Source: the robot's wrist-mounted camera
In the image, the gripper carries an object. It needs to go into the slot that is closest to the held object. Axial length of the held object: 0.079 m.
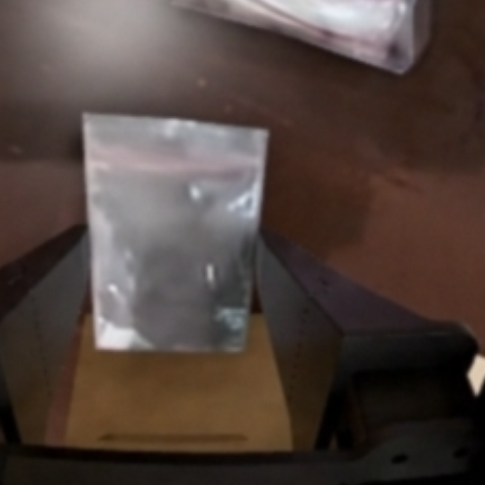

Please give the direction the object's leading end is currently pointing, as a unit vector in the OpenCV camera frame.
[-0.01, 0.92, 0.40]

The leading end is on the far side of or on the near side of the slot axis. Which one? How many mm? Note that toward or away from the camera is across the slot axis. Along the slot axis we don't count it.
Far side, 16 mm

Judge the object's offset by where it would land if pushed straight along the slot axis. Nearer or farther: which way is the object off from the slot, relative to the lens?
Farther

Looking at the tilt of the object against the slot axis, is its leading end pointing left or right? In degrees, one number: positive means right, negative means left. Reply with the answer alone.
-1

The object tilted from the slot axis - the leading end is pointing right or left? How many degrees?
Left, 1°

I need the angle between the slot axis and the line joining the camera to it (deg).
34°

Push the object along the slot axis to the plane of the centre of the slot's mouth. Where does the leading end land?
(171, 400)

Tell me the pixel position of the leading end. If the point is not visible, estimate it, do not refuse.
(170, 351)

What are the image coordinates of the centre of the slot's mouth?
(173, 439)

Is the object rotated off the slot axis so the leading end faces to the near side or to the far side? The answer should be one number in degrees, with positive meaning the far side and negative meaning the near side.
-8

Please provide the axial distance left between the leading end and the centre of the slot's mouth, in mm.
26 mm
